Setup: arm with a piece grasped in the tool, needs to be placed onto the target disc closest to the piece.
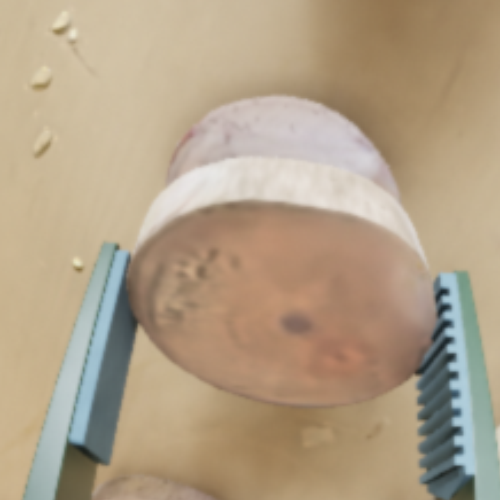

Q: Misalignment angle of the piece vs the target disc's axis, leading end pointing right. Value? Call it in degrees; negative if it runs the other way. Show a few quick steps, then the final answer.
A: Leading end at (282, 274)
10 mm back along its center line: (280, 300)
If it were straight, that would be at (274, 289)
The difference has a component of 5.3 px right
At about 4.2 px/mm, that's 5.3 / 4.2 = 1.3 mm
Its tail end leans asin(1.3 / 10) = 7° that way, so its leading end points left
=> -7

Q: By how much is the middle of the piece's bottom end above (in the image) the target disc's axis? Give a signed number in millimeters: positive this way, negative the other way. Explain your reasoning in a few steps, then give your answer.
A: Leading end at (282, 274), target disc at (277, 215)
Gap along the axis ≈ 21.3 mm
Pushed straight on, it lands at (296, 248)
Its miss has a component of 32.1 px down in the image
Scale that way ≈ 3.35 px/mm
Offset = 32.1 / 3.35 = 9.6 mm
=> -9.6

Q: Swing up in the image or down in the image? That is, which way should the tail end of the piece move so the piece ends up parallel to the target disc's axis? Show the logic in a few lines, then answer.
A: Leading end at (282, 274)
10 mm back along its center line: (280, 300)
If it were straight, that would be at (274, 289)
The difference has a component of 11.8 px down in the image
At about 3.91 px/mm, that's 11.8 / 3.91 = 3.0 mm
Its tail end leans asin(3.0 / 10) = 17° that way, so its leading end points up in the image
=> Up

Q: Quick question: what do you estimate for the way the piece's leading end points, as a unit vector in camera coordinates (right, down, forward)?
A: [0.09, -0.49, 0.87]

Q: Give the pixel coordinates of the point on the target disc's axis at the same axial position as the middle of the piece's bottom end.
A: (260, 236)
